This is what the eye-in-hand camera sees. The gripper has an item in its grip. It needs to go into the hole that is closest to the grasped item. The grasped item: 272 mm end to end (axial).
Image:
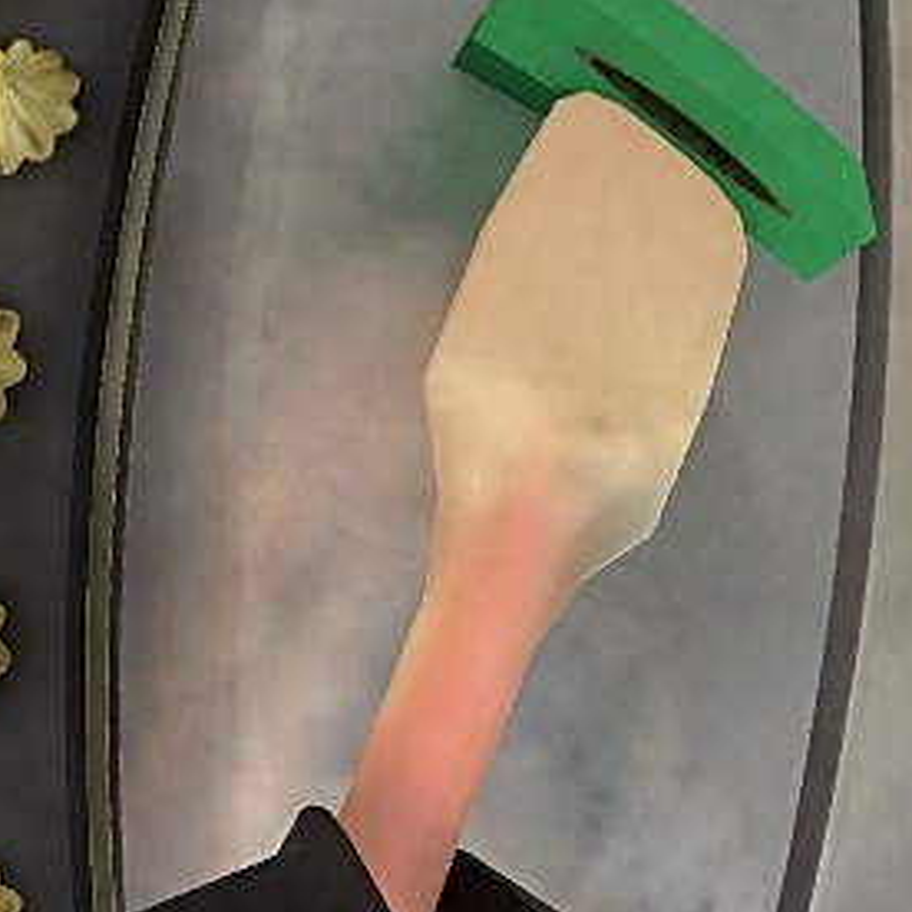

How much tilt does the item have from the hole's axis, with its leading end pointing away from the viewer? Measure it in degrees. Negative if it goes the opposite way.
-5
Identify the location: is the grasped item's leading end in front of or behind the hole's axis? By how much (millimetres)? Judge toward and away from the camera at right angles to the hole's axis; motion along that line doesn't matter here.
1.8 mm behind
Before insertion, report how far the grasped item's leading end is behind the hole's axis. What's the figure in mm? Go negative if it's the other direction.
1.8
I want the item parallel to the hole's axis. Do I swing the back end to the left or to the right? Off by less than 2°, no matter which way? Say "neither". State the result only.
Right
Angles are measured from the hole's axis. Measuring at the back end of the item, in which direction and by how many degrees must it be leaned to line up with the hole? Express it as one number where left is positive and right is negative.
-9°
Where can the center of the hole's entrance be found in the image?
(689, 132)
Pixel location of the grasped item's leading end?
(670, 146)
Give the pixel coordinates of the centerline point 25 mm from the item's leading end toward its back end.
(641, 217)
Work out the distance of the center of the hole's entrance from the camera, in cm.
19.6 cm
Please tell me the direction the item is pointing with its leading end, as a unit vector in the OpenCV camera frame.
[0.33, -0.88, 0.34]
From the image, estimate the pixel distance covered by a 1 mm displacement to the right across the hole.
4.9
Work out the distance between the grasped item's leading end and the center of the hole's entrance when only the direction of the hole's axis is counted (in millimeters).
3.9
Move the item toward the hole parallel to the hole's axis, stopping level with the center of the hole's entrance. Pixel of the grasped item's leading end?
(671, 138)
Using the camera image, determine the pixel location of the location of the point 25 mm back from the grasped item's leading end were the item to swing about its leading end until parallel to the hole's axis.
(663, 211)
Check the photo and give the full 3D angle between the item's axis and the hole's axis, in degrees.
11
